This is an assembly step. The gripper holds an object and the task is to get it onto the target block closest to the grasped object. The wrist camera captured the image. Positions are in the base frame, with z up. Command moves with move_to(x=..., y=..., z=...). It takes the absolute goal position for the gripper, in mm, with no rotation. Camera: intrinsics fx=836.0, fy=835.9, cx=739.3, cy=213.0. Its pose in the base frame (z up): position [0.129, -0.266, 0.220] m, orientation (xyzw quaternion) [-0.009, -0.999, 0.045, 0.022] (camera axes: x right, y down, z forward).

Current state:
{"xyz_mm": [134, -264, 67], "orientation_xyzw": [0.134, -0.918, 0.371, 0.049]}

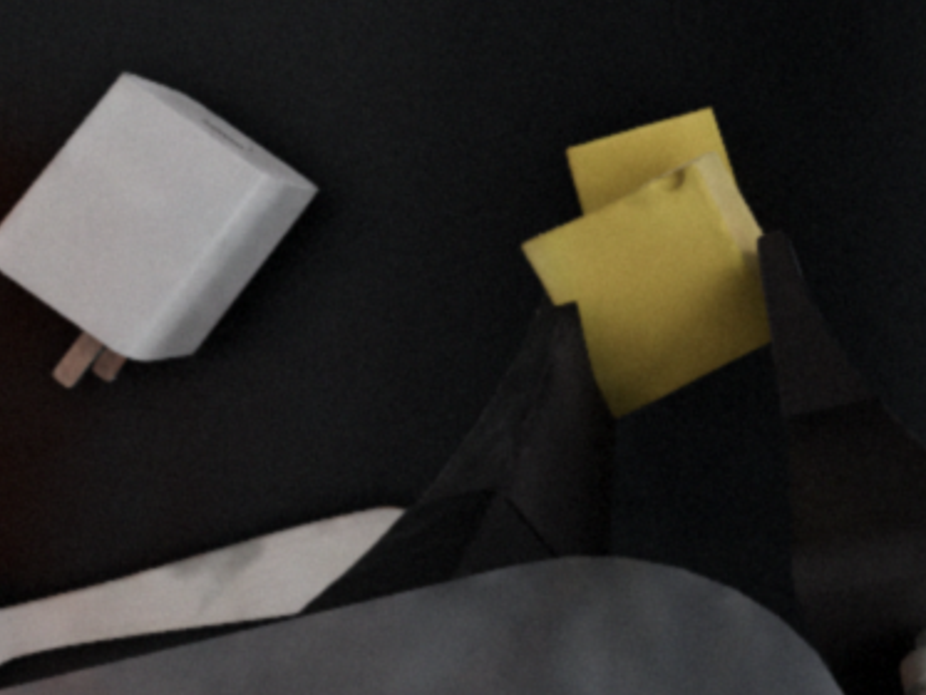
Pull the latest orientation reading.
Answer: [0.134, -0.918, 0.371, 0.049]
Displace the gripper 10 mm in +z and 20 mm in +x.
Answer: move_to(x=154, y=-264, z=77)
